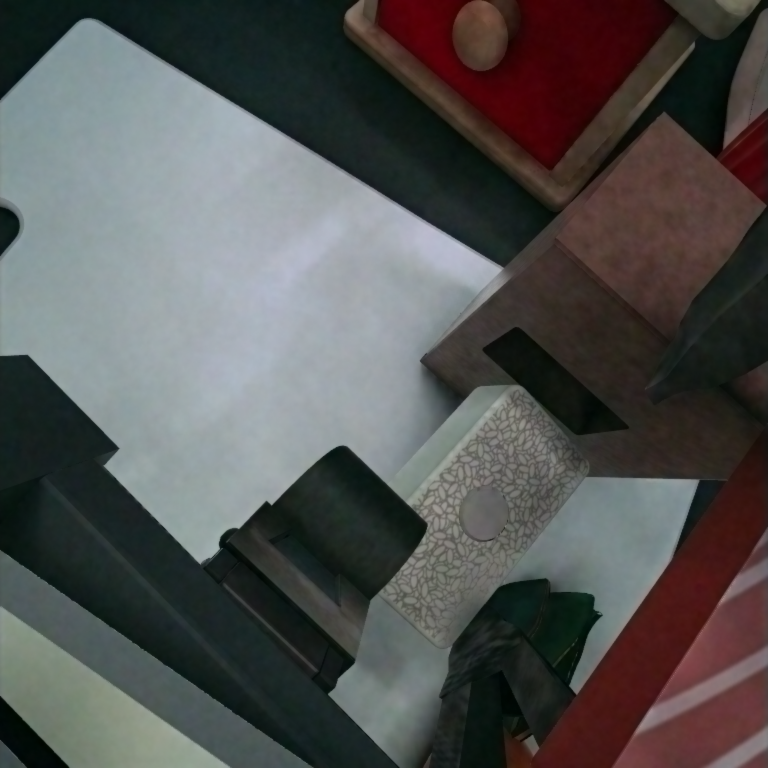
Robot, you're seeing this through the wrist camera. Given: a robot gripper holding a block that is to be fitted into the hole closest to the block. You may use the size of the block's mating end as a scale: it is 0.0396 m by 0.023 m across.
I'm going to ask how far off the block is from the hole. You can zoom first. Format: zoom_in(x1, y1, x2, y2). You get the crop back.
zoom_in(280, 170, 730, 620)
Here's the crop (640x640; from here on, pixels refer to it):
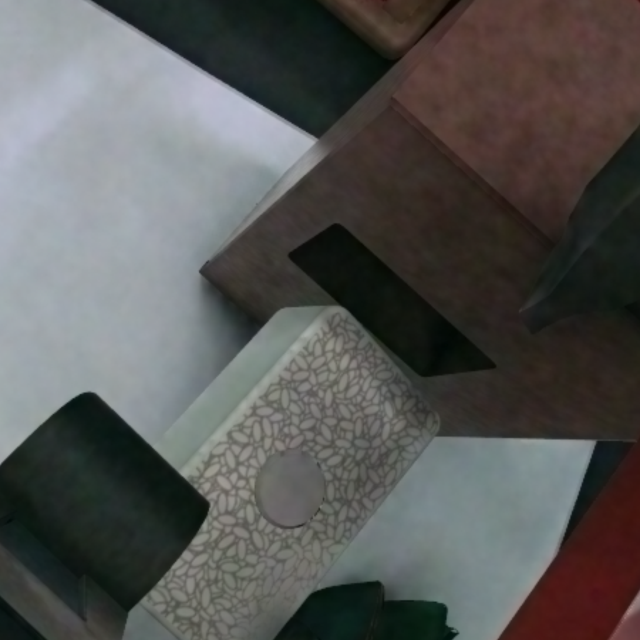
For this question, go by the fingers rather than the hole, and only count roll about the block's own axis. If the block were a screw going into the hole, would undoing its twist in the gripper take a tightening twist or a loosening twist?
It would take a loosening twist of 11 degrees.
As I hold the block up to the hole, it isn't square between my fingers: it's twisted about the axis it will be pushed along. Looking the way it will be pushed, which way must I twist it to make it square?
Counterclockwise
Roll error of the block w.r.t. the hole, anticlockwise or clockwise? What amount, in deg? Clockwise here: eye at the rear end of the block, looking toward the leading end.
Clockwise, 11 deg
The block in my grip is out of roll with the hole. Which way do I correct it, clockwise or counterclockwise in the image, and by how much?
Counterclockwise, by 11°.
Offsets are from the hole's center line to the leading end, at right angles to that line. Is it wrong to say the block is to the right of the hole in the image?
No
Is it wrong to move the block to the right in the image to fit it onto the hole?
Yes
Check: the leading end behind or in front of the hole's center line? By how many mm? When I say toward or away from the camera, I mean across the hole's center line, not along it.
Behind, 9.7 mm
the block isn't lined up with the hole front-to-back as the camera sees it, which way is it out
back, away from the camera
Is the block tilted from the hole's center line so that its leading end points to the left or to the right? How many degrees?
Right, 2 deg
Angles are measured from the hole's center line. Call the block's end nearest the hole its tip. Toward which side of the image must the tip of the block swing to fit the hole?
Left
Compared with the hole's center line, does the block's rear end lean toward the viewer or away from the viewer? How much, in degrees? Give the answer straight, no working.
Away, 1 deg
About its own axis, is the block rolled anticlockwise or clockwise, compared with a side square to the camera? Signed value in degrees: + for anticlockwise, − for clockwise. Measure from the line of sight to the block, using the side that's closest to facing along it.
-28
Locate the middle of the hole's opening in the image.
(383, 306)
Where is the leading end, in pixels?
(363, 358)
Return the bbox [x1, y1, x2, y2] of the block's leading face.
[287, 300, 447, 419]
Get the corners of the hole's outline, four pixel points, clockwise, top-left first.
(285, 255), (337, 221), (500, 367), (421, 377)
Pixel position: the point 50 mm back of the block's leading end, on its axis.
(224, 527)
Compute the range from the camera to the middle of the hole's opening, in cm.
15.9 cm
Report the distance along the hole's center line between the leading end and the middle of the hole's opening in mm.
8.9 mm
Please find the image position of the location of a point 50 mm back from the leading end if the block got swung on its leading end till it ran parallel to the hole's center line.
(231, 533)
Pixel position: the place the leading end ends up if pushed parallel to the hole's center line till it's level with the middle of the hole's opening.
(384, 330)
